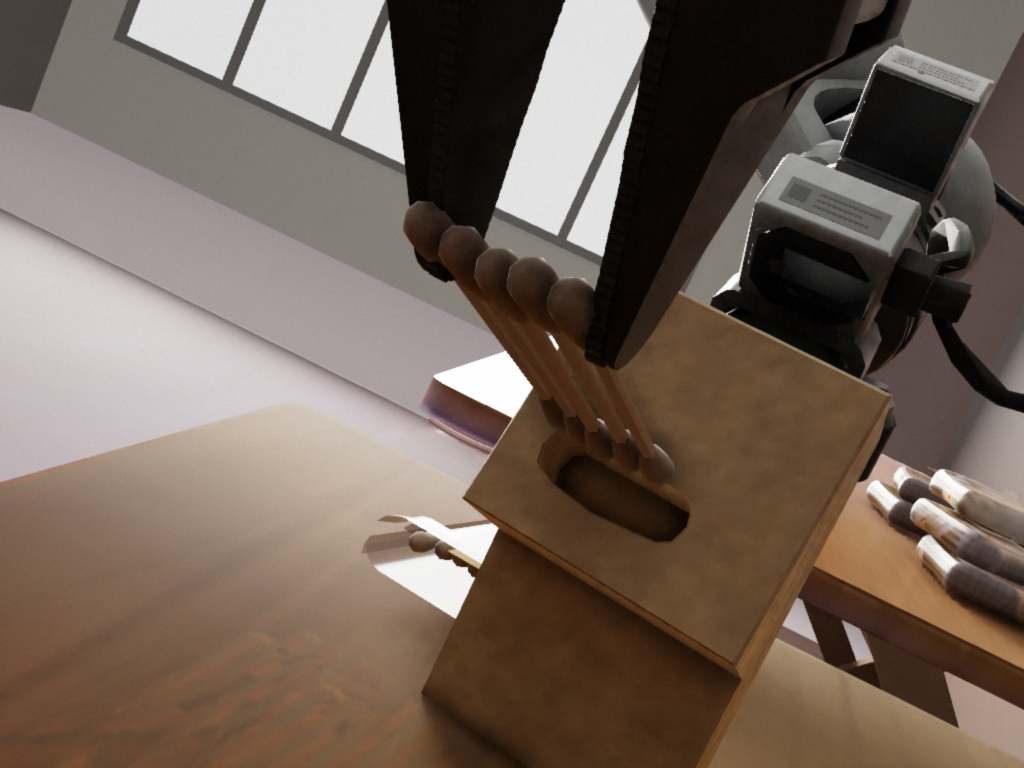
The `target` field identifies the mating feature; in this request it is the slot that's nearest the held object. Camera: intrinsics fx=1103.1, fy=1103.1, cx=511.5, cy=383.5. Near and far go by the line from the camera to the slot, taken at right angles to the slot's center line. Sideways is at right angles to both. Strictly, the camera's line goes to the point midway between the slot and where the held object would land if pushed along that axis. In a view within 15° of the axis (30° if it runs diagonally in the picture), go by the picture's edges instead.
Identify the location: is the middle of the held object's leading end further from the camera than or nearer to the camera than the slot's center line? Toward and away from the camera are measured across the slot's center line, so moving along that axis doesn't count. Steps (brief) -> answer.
Leading end at (612, 450), slot at (610, 487)
Gap along the axis ≈ 1.0 mm
Pushed straight in, it lands at (613, 452)
Its miss has a component of 28.9 px further from the camera
Scale that way ≈ 6.51 px/mm
Offset = 28.9 / 6.51 = 4.4 mm
Final answer: further

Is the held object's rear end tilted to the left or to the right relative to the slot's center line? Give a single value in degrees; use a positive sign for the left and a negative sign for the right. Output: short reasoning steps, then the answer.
Leading end at (612, 450)
50 mm back along its center line: (537, 331)
If it were straight, that would be at (545, 326)
The difference has a component of 8.7 px to the left
At about 9.41 px/mm, that's 8.7 / 9.41 = 0.9 mm
Its rear end leans asin(0.9 / 50) = 1° that way, so its leading end points to the right
Final answer: +1
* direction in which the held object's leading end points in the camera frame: [0.24, 0.31, 0.92]
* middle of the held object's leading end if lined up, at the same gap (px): (609, 486)
